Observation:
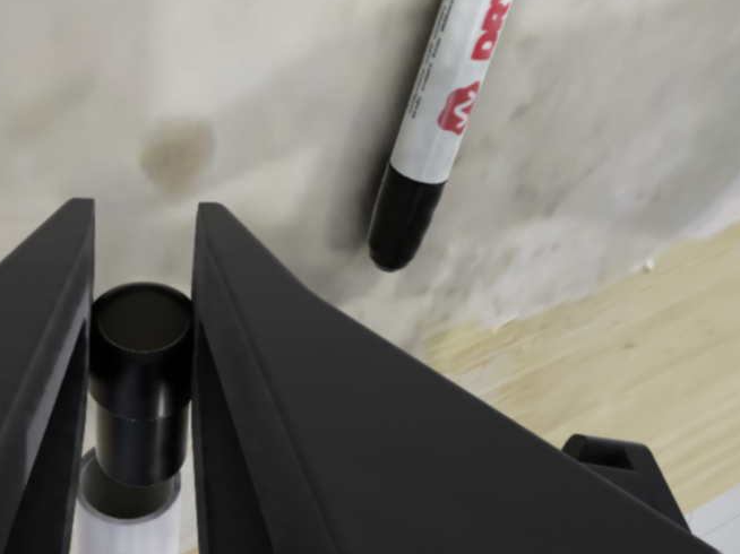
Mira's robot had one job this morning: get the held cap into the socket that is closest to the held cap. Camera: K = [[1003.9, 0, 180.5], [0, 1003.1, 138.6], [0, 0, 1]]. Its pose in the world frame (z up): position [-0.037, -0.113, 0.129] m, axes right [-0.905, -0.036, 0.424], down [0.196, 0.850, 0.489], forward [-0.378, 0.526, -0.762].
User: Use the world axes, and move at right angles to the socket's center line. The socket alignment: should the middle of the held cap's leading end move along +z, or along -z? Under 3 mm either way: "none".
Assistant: none

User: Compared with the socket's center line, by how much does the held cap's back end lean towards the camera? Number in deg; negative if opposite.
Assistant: 3

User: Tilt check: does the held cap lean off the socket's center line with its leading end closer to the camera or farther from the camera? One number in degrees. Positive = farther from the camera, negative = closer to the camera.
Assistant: 3

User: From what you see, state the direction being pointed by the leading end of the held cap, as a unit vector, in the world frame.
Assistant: [-0.03, 1.00, -0.05]

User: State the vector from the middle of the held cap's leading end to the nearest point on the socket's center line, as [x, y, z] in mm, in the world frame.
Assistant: [2.4, 0.0, 1.1]

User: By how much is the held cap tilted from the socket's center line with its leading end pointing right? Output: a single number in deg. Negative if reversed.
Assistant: 0

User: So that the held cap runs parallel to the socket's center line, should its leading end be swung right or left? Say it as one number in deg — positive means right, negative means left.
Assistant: 0

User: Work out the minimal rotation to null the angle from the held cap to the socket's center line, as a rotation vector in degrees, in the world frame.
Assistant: [3, 0, -1]

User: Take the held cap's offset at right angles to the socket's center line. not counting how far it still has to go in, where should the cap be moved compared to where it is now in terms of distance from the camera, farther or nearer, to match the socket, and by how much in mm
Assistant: nearer, 1.9 mm

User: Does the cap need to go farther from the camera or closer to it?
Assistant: Closer to the camera, by 1.9 mm.

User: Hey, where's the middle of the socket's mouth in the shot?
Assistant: (127, 478)

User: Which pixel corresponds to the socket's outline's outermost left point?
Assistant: (80, 478)

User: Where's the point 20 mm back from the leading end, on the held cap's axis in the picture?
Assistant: (143, 341)

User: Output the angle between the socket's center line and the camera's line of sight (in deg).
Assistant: 39°

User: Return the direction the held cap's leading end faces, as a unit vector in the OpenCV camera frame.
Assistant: [-0.03, 0.82, 0.57]

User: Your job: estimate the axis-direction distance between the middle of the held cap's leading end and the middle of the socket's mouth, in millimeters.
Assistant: 3.0 mm

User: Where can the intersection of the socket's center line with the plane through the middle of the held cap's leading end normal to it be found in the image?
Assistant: (127, 462)

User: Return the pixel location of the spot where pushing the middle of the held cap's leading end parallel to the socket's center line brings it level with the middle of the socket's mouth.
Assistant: (141, 466)
